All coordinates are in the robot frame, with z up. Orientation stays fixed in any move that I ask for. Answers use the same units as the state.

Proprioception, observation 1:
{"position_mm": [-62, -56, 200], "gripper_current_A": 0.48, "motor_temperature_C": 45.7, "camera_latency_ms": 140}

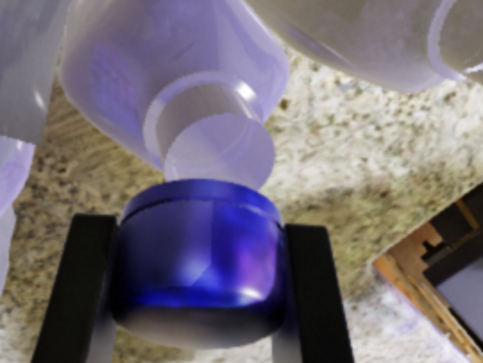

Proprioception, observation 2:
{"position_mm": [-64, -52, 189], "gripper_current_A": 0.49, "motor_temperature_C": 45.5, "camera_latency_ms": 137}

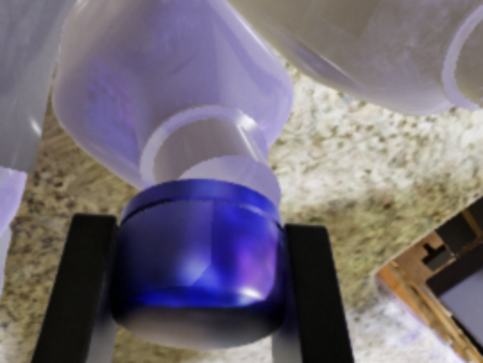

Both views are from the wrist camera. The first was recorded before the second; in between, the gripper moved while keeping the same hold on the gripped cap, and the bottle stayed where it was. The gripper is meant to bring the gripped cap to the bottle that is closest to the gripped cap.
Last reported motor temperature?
45.5 C
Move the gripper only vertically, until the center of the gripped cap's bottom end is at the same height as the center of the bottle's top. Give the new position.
[-64, -52, 181]
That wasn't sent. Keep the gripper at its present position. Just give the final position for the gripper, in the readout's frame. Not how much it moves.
[-64, -52, 189]
